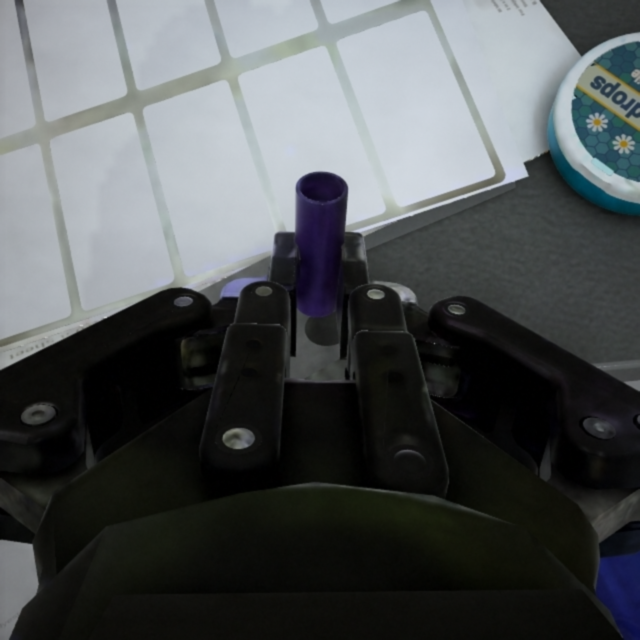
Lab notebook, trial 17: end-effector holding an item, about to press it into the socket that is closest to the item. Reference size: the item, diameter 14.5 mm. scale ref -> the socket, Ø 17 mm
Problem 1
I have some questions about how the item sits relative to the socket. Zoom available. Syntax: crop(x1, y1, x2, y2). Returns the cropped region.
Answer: crop(190, 150, 450, 410)
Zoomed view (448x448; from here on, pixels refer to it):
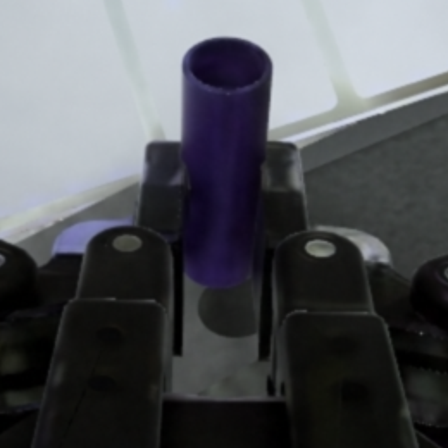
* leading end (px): (218, 259)
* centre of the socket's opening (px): (239, 304)
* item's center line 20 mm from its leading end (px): (221, 182)
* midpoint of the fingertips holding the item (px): (222, 195)
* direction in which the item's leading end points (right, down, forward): [-0.03, 0.64, 0.76]
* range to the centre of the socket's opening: 21.3 cm
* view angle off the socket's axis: 40°
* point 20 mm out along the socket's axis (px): (225, 236)
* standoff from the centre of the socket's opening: 18.1 mm
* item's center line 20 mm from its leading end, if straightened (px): (201, 182)
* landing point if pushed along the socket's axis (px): (231, 319)
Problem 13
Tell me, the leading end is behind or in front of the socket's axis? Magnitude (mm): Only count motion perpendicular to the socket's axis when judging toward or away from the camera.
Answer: 3.6 mm in front
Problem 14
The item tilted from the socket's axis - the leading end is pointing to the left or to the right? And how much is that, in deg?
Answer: 10° left
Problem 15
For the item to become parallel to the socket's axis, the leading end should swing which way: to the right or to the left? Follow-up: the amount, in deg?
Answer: 10° right
